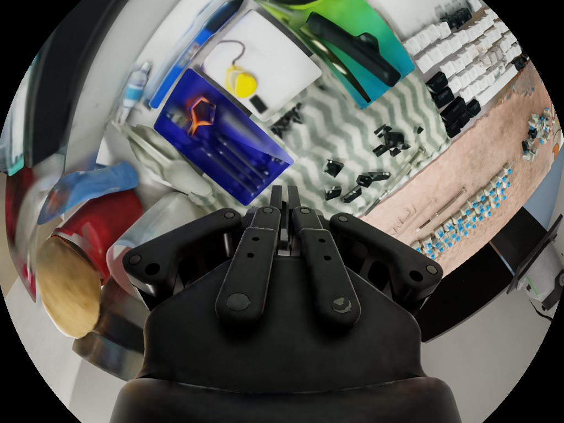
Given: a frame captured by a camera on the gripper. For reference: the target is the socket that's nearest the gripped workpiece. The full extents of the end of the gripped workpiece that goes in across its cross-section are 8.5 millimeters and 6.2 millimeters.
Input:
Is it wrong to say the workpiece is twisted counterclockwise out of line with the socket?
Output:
Yes

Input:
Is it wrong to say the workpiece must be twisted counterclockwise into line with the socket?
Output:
No

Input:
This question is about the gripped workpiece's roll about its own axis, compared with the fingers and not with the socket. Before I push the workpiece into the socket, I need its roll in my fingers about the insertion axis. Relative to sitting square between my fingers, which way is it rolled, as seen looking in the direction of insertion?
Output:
Clockwise

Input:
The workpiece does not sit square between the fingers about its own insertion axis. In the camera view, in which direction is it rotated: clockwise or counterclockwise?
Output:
Clockwise
